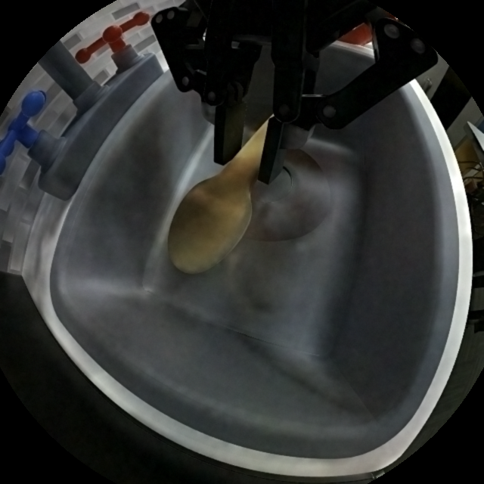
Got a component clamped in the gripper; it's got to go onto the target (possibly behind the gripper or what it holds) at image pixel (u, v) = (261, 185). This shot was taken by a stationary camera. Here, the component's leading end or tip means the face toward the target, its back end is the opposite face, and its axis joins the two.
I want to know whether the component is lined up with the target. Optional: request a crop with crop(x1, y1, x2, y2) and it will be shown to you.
crop(90, 40, 350, 300)
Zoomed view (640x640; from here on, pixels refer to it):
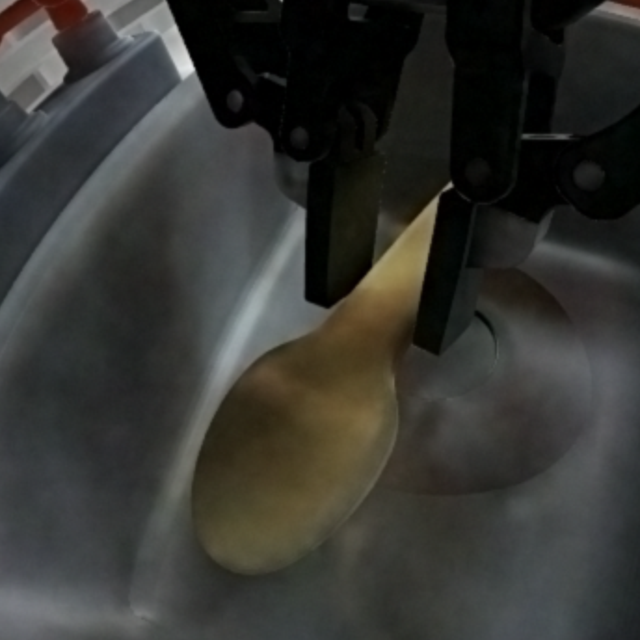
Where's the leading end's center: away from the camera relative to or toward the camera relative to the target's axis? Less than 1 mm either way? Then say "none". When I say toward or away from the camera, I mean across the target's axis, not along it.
away
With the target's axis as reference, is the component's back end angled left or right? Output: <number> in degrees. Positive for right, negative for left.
1
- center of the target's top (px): [421, 356]
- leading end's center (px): [410, 304]
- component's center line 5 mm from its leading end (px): [408, 292]
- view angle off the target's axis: 31°
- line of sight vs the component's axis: 38°
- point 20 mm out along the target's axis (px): [415, 317]
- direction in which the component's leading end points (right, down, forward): [0.14, 0.25, 0.96]
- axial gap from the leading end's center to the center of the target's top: 20.4 mm
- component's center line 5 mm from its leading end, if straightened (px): [408, 292]
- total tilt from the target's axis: 2°
